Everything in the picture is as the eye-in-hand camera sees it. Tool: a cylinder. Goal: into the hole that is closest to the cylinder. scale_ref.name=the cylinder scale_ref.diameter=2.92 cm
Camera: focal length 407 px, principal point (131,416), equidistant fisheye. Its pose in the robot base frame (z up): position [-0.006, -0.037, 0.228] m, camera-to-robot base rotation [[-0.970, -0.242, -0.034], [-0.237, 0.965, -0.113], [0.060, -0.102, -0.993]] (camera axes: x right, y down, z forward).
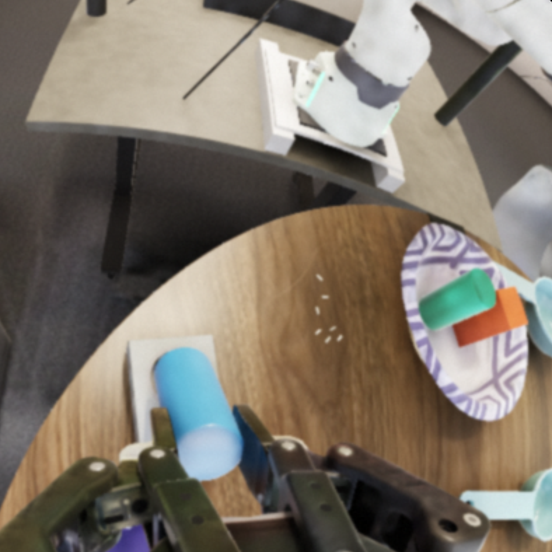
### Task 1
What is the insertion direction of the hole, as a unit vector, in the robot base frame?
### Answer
[0.00, 0.00, -1.00]

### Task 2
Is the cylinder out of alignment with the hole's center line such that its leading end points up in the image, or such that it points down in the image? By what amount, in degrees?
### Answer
43 degrees up

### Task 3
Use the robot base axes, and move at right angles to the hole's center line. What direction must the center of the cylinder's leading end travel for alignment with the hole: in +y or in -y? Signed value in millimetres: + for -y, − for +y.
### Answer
0.4

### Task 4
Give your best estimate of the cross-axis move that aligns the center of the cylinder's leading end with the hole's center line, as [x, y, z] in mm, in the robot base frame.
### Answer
[0.0, -0.4, 0.0]
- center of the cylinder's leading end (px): (183,372)
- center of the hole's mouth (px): (178,377)
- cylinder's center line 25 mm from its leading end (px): (192,401)
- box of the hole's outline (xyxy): [150, 350, 205, 405]
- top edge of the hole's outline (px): (177,350)
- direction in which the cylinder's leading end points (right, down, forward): [-0.06, -0.61, 0.79]
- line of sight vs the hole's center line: 15 degrees

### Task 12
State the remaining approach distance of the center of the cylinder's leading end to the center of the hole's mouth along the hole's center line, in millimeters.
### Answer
Hard to tell from this far: about 0 to 19 mm. A closer look would help.
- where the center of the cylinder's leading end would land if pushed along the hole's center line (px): (178,378)
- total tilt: 43 degrees
